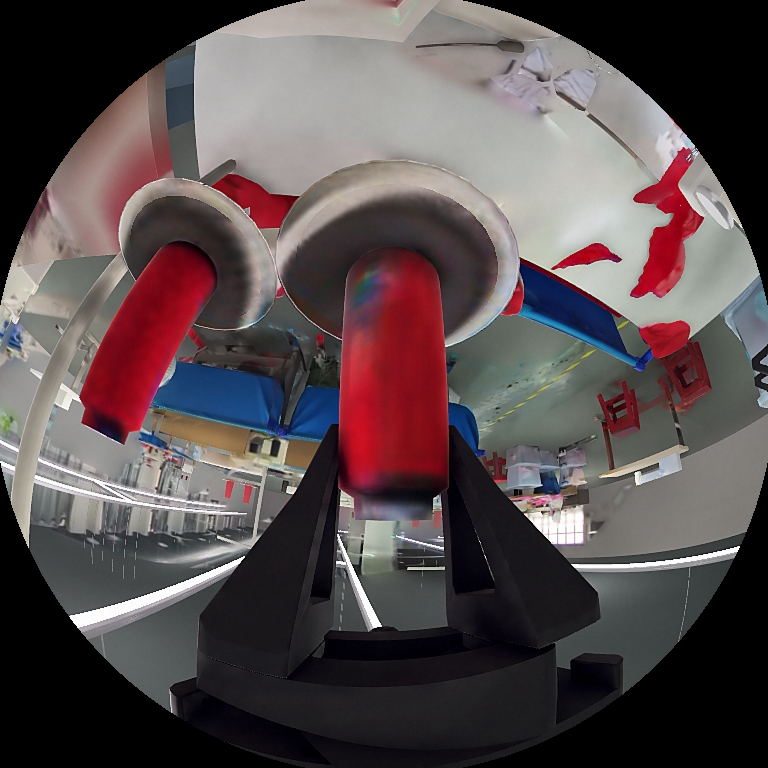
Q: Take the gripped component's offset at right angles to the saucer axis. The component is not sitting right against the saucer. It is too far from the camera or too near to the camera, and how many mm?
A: Too near to the camera, by 2.7 mm.
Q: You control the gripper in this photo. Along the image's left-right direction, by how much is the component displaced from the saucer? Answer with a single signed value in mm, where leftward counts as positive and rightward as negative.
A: +1.4 mm
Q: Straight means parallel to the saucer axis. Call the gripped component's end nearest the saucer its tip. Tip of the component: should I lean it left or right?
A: Right.
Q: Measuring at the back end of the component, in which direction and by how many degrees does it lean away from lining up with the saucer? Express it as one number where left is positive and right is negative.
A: -4°
